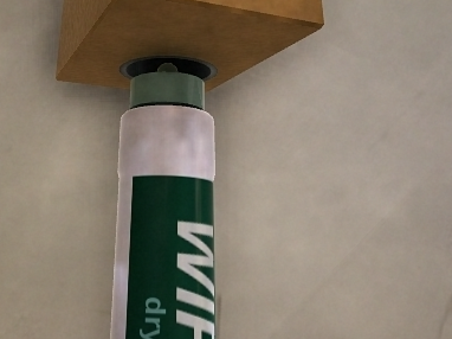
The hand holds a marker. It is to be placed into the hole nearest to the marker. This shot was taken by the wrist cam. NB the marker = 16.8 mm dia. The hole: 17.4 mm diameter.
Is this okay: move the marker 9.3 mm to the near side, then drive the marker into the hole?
Not yet. That move goes the wrong way. Move the marker 9.3 mm to the far side. Then guide it straight in.
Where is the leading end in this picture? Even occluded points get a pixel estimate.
(167, 63)
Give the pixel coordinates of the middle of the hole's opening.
(168, 71)
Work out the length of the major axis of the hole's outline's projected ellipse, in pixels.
85
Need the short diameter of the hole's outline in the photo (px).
26
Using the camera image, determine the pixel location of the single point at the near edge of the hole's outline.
(168, 57)
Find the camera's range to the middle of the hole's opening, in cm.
11.1 cm
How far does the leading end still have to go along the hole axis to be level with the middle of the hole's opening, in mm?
1.3 mm
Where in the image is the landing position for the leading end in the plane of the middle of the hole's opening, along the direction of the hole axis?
(167, 56)
